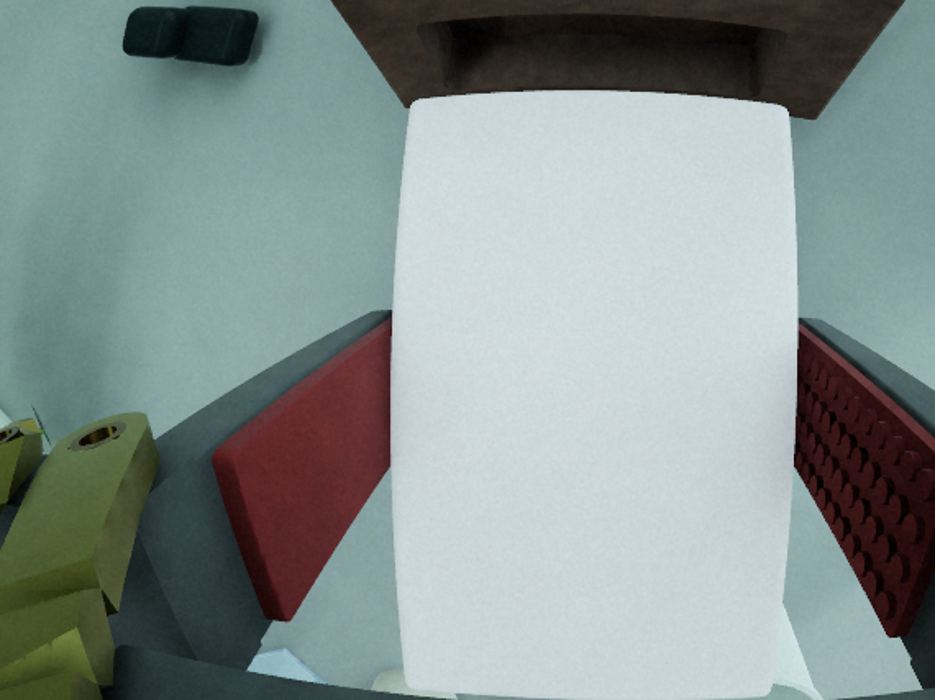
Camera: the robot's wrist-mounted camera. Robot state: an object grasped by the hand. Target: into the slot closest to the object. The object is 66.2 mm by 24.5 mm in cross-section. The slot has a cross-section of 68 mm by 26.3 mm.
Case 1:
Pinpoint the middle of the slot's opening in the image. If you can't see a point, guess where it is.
[601, 53]

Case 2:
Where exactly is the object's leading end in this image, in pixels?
[599, 118]

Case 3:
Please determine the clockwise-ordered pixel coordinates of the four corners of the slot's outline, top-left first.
[413, 24], [790, 31], [757, 98], [447, 91]

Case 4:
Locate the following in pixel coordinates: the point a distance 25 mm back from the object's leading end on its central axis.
[596, 240]

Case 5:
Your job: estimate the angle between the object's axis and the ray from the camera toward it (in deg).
62°

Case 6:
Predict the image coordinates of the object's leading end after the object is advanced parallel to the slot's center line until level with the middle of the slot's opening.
[601, 54]

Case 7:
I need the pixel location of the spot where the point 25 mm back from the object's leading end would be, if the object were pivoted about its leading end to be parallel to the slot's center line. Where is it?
[594, 239]

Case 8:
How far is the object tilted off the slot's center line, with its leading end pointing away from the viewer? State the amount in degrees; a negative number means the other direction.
-1

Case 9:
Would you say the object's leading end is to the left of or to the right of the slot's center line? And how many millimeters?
Right, 0.1 mm

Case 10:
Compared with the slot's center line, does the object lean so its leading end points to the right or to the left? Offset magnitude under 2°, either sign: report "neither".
neither

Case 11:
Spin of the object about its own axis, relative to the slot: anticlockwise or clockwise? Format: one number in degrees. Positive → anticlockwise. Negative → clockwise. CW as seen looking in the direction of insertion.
-1
